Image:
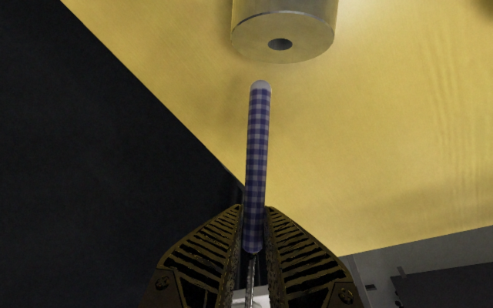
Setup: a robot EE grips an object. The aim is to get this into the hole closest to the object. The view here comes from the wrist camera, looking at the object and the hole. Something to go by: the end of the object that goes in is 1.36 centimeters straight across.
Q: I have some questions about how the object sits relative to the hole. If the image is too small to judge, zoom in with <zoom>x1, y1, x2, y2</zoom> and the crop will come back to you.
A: <zoom>180, 0, 340, 160</zoom>
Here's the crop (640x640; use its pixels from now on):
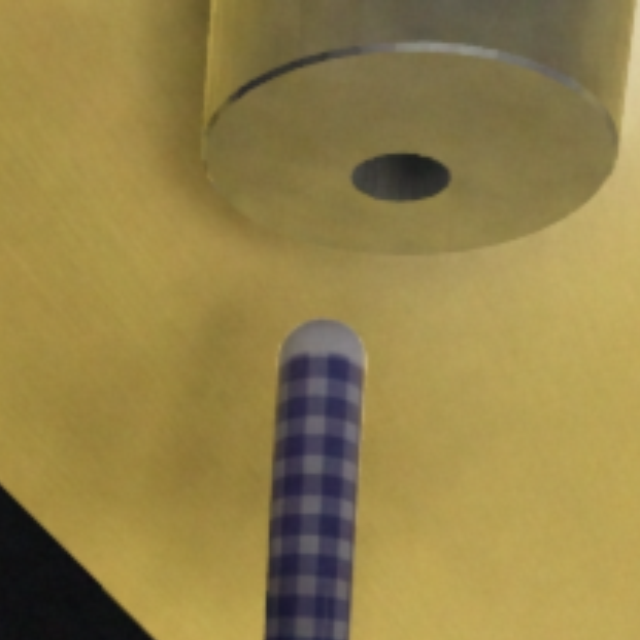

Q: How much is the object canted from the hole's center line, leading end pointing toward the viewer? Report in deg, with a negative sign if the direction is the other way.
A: -14

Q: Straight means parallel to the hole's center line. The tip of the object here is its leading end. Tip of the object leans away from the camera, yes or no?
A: Yes

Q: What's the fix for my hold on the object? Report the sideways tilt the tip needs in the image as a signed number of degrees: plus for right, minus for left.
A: 2°

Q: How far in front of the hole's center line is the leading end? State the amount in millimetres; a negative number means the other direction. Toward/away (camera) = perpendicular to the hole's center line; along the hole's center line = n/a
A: -2

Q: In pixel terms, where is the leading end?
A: x=323, y=325

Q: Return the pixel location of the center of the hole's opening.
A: x=400, y=179

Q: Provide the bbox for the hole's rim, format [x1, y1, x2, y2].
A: [350, 153, 450, 201]

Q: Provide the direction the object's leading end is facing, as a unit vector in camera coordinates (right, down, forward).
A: [0.06, -0.99, 0.15]

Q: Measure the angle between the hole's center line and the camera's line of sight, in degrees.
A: 65°

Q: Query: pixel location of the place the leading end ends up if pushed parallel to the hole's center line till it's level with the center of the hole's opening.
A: x=335, y=182

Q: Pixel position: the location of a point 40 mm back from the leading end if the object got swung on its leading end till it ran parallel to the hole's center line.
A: x=301, y=584

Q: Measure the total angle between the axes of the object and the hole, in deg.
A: 14°
